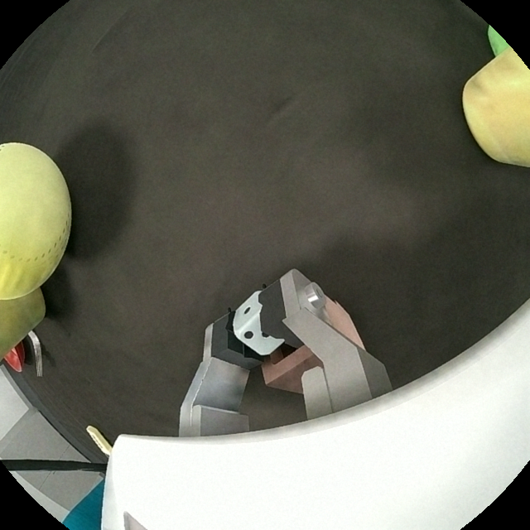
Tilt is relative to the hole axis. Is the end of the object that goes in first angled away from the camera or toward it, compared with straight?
toward
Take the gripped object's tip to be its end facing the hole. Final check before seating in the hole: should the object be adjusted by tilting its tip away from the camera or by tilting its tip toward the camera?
It should be adjusted by tilting its tip 9.8° away from the camera.
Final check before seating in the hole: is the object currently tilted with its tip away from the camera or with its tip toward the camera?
It is tilted with its tip 9.8° toward the camera.
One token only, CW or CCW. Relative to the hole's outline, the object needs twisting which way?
CW
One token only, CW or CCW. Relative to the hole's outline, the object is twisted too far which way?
CCW
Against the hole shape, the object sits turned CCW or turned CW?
CCW
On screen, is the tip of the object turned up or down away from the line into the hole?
down
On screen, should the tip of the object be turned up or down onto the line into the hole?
up
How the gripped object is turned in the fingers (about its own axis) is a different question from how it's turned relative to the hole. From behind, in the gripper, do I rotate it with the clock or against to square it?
with
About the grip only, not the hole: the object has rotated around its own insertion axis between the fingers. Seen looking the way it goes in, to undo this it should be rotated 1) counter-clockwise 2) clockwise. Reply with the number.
2
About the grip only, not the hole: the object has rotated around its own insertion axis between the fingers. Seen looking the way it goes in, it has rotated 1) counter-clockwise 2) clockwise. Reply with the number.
1
